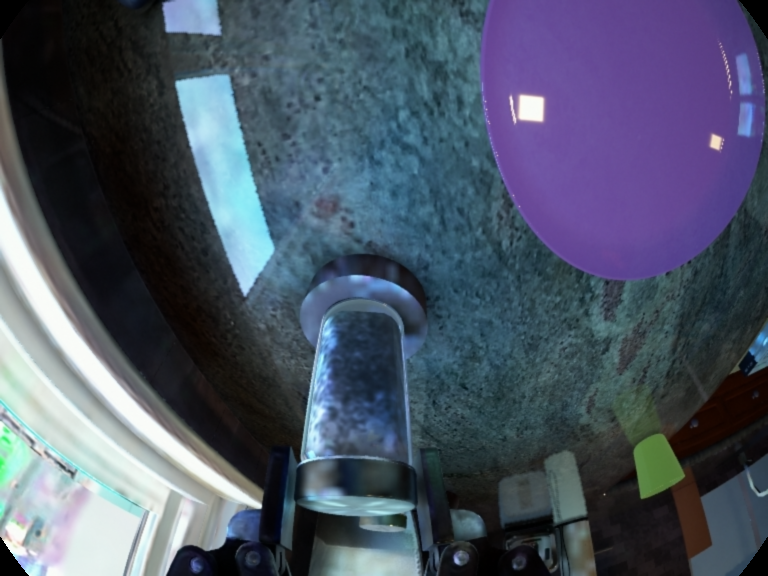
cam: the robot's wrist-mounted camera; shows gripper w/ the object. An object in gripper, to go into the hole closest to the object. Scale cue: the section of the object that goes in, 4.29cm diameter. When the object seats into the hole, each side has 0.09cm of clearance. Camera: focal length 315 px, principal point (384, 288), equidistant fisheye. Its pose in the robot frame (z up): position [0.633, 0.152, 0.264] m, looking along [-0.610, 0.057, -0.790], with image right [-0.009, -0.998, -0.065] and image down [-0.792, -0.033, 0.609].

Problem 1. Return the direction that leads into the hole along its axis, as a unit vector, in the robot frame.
[0.00, 0.00, -1.00]
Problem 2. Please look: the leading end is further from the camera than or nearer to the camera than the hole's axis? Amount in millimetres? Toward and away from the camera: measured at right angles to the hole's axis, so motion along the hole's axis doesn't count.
7 mm nearer
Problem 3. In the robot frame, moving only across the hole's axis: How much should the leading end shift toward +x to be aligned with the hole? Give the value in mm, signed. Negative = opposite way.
-7
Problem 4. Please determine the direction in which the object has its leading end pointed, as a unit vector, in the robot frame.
[0.04, 0.08, -1.00]
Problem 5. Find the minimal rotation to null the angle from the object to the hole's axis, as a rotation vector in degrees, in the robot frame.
[-5, 2, 0]
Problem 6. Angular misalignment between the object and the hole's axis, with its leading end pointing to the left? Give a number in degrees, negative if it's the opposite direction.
5
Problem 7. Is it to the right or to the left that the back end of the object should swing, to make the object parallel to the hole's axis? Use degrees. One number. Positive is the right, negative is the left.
-5
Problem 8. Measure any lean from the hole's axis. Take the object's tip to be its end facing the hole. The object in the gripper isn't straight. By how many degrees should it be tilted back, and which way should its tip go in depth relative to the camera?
2°, tip away from the camera
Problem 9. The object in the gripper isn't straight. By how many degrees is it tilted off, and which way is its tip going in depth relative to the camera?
2°, tip toward the camera
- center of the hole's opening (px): (362, 329)
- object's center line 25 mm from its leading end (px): (360, 364)
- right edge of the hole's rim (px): (402, 335)
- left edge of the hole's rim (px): (322, 322)
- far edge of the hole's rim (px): (358, 354)
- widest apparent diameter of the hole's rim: 82 px
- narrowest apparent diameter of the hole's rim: 57 px
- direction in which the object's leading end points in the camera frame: [-0.01, -0.64, 0.77]
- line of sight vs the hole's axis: 46°
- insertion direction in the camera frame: [0.07, -0.61, 0.79]
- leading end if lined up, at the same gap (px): (361, 334)
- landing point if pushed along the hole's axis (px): (363, 320)
